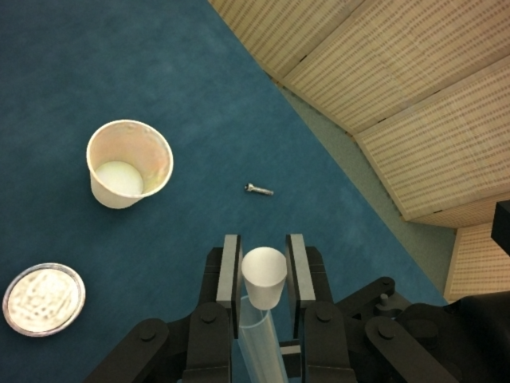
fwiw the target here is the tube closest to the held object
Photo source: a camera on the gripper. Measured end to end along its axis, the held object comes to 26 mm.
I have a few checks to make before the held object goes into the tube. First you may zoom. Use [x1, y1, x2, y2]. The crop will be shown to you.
[210, 220, 340, 350]
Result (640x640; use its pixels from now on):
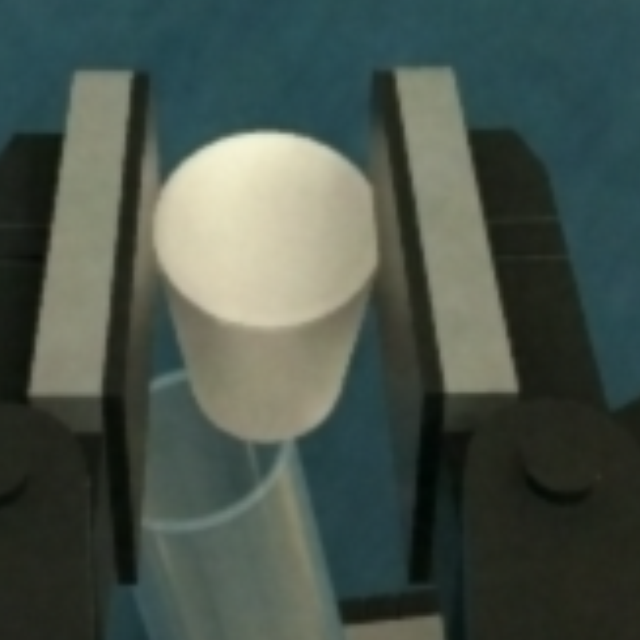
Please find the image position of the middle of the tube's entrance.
[190, 441]
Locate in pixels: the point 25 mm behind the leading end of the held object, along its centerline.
[267, 230]
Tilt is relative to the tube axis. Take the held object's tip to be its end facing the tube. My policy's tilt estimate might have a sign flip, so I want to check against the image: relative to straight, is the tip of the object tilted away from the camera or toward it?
The tip is tilted away from the camera.
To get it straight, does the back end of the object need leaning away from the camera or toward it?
Away from the camera
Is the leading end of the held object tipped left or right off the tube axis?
left
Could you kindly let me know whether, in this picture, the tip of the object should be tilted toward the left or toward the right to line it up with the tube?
The tip should be tilted toward the right.
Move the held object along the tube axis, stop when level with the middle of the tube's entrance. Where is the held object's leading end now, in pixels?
[280, 432]
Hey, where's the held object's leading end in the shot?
[265, 374]
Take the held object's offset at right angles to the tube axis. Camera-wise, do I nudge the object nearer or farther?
farther
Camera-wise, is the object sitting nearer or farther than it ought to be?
nearer
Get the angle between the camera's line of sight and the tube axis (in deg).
43 deg
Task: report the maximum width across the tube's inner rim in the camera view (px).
181 px
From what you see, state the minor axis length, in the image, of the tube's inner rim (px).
137 px
